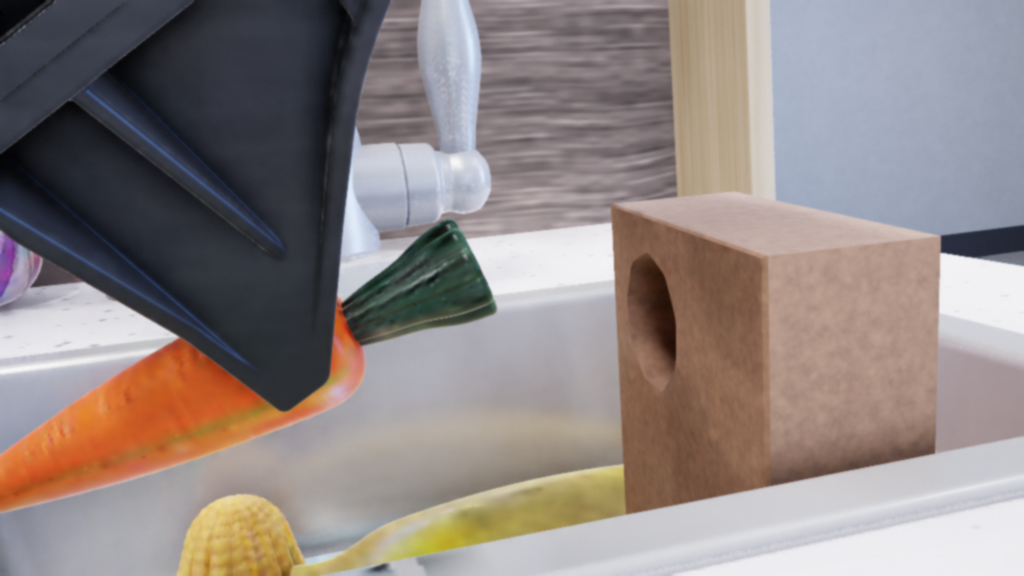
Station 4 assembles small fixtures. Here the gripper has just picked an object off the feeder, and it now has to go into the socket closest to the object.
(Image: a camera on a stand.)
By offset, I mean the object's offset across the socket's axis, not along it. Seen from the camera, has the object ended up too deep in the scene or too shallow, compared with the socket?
Too deep
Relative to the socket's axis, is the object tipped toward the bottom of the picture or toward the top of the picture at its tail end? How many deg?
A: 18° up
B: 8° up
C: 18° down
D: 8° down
C
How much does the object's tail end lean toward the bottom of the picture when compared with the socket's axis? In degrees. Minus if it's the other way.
18
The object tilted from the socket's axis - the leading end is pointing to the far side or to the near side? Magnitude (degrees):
Near side, 10°
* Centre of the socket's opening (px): [650, 321]
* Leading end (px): [477, 262]
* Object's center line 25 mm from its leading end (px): [373, 311]
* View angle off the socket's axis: 71°
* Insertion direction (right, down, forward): [0.97, -0.11, 0.20]
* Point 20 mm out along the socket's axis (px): [559, 333]
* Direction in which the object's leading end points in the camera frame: [0.90, -0.42, 0.03]
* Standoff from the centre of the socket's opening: 33.8 mm
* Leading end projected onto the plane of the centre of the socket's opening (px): [625, 246]
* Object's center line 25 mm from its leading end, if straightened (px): [362, 275]
